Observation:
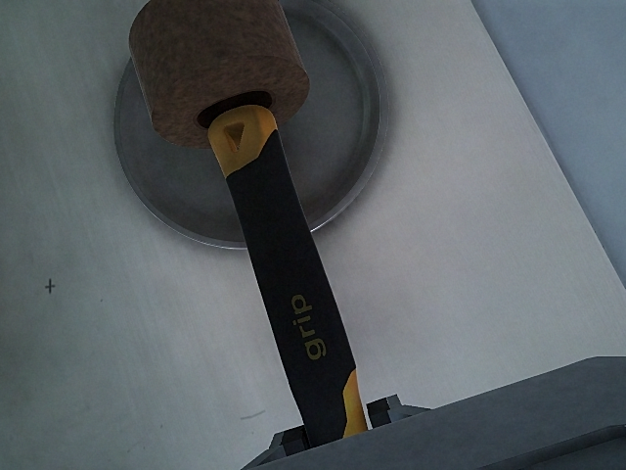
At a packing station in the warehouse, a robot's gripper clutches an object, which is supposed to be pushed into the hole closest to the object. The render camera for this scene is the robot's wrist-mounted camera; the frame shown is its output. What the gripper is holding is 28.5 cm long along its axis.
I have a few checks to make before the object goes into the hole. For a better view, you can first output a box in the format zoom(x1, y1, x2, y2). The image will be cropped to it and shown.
zoom(80, 10, 440, 370)
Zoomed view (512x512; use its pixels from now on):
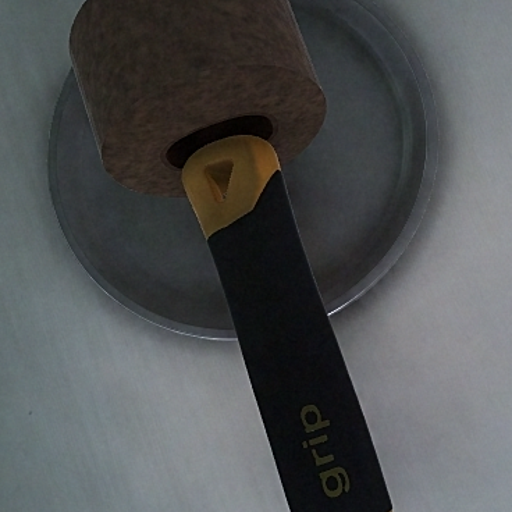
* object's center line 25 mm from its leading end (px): [242, 208]
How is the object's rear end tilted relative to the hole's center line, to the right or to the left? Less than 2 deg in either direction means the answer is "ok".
ok
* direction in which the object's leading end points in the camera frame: [-0.31, -0.92, 0.25]
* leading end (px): [224, 151]
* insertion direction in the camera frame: [-0.33, -0.93, 0.13]
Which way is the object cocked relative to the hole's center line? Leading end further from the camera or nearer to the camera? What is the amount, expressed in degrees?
7 deg further
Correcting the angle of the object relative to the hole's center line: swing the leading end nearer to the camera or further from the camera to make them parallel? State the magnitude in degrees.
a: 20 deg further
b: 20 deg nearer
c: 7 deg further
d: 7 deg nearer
d
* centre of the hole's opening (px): [220, 143]
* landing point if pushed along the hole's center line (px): [223, 149]
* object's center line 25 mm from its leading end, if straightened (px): [244, 211]
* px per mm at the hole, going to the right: 2.7
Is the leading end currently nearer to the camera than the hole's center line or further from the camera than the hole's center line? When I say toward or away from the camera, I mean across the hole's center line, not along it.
further
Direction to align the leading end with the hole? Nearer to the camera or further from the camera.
nearer
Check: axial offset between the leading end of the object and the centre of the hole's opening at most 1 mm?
yes
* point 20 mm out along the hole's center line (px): [237, 192]
